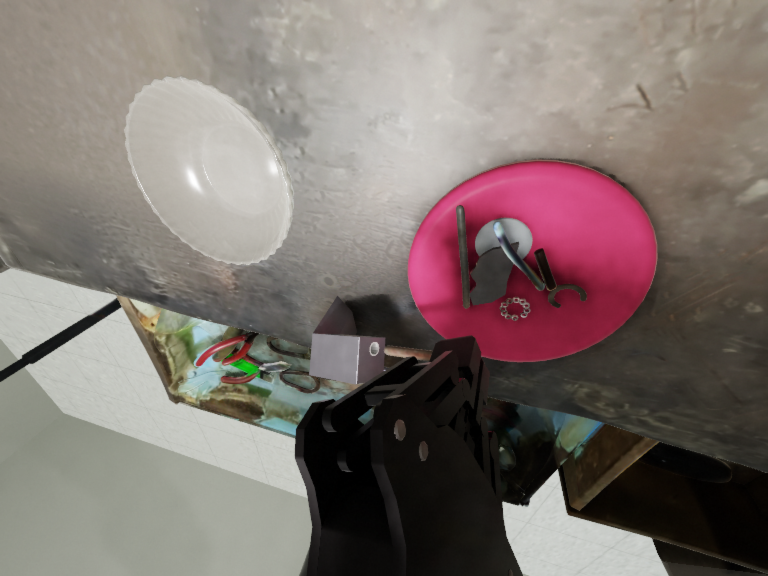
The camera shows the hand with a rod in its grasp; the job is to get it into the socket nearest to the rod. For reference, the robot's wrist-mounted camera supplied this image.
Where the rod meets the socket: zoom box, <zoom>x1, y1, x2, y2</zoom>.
<zoom>340, 290, 440, 390</zoom>
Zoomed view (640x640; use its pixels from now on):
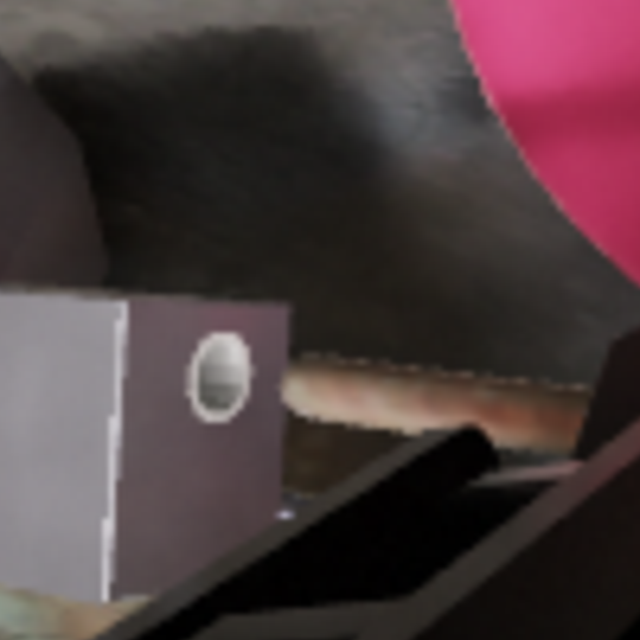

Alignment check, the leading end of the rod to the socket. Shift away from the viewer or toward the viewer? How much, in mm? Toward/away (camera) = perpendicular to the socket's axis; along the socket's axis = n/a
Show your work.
Leading end at (289, 383), socket at (220, 376)
Gap along the axis ≈ 10.0 mm
Pushed straight in, it lands at (197, 373)
Its miss has a component of 23.6 px toward the viewer
Scale that way ≈ 7.27 px/mm
Offset = 23.6 / 7.27 = 3.2 mm
So: Away, 3.2 mm

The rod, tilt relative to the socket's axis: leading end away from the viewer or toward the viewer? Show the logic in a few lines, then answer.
Leading end at (289, 383)
20 mm back along its center line: (473, 406)
If it were straight, that would be at (495, 404)
The difference has a component of 19.4 px toward the viewer
At about 6.85 px/mm, that's 19.4 / 6.85 = 2.8 mm
Its back end leans asin(2.8 / 20) = 8° that way, so its leading end points away from the viewer
So: Away
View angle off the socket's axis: 51°
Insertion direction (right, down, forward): [-0.79, 0.04, 0.61]
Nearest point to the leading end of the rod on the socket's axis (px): (312, 386)
